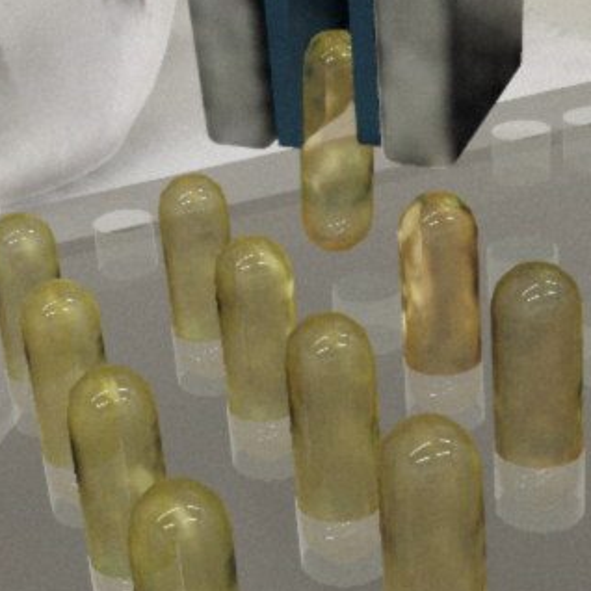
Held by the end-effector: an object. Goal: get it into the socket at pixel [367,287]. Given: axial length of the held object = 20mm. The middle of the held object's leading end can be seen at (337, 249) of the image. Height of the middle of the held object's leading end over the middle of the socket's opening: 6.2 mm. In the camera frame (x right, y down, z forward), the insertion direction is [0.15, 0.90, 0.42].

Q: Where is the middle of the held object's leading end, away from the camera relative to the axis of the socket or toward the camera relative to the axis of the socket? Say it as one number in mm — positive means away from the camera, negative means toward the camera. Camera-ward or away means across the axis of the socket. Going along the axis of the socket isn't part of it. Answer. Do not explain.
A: -4.9
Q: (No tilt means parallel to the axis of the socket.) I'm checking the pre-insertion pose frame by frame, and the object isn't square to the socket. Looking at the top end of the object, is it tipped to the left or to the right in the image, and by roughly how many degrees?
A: To the right, about 3.6°
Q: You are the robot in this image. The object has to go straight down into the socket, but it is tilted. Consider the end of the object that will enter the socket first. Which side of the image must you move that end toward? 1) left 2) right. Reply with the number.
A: 2
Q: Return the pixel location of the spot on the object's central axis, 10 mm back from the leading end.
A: (336, 140)
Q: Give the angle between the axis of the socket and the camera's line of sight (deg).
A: 64.4
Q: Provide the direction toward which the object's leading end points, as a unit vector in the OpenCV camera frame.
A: [0.09, 0.90, 0.44]
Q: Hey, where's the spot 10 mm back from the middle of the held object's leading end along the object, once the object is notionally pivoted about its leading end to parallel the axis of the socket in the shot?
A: (328, 140)
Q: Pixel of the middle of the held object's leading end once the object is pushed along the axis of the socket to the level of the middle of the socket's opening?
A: (342, 312)
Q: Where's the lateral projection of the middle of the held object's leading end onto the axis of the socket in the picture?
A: (362, 224)
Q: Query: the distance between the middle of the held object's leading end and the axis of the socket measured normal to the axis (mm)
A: 5.4
